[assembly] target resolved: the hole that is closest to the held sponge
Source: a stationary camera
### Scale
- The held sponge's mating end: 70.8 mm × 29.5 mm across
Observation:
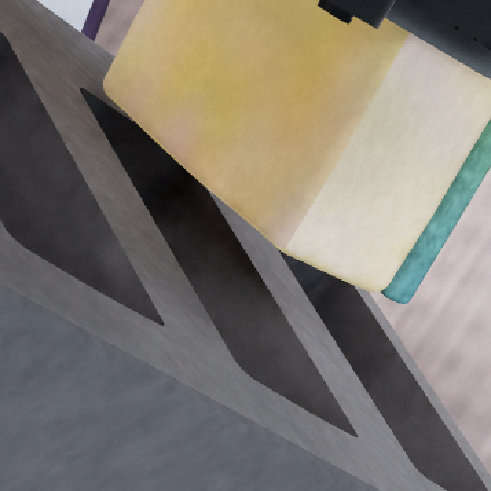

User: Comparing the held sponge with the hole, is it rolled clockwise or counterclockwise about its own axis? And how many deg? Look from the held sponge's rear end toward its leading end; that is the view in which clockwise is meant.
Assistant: Clockwise, 6°
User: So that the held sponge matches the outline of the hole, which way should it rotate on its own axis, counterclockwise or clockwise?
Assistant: Counterclockwise
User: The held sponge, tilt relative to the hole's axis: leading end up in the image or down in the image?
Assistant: Down
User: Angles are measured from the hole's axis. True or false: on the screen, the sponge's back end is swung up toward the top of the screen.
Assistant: True
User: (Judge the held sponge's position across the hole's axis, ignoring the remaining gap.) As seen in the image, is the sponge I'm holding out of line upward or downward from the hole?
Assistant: upward
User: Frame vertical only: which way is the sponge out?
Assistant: Toward the top
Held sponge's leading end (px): (241, 194)
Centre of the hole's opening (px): (213, 255)
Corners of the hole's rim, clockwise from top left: (73, 80), (190, 161), (362, 442), (241, 373)
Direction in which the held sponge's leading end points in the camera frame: [-0.50, 0.85, 0.17]
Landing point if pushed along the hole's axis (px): (197, 235)
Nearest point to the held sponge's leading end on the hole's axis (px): (256, 215)
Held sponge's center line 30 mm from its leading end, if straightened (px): (368, 74)
